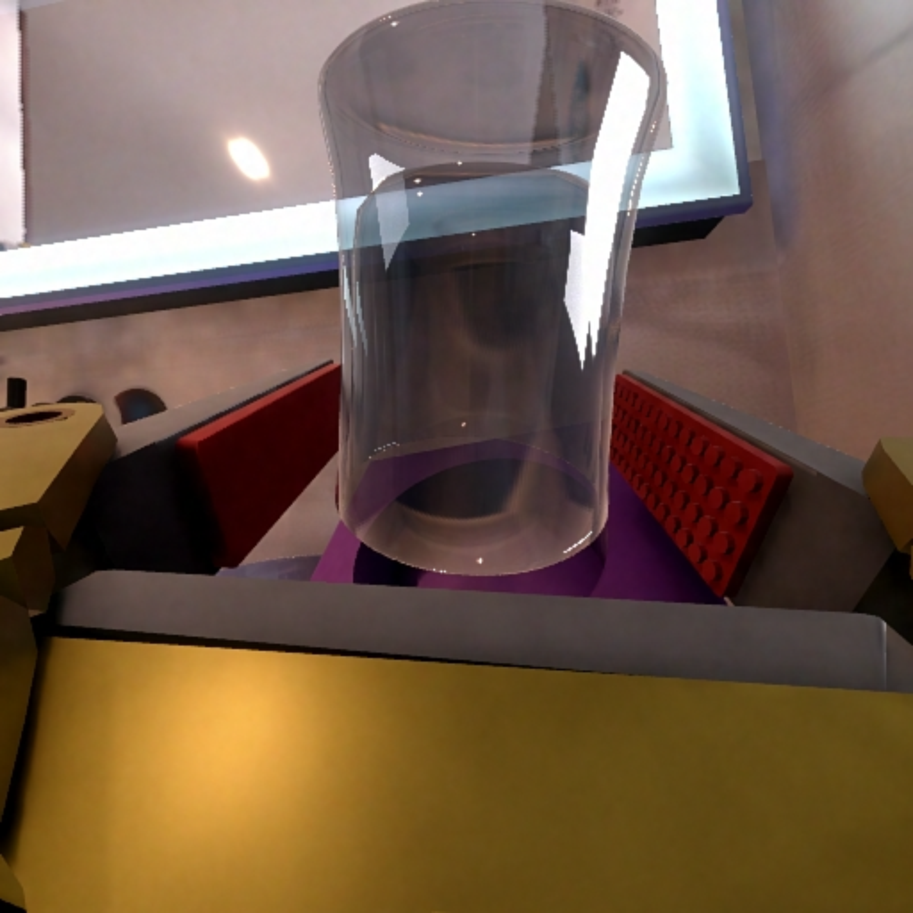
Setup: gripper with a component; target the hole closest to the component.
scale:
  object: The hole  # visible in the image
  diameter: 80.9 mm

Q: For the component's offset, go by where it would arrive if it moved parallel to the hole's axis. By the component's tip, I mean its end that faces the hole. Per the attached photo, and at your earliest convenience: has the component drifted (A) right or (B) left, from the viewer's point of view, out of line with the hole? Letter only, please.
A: A

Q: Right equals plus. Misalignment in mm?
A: 4 mm

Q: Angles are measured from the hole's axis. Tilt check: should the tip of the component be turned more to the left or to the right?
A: right

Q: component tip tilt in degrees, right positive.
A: -17.5

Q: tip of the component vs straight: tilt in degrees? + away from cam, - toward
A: -5.0°

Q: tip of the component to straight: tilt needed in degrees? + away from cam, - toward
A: +5.0°

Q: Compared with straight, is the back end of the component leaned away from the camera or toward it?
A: Away from the camera
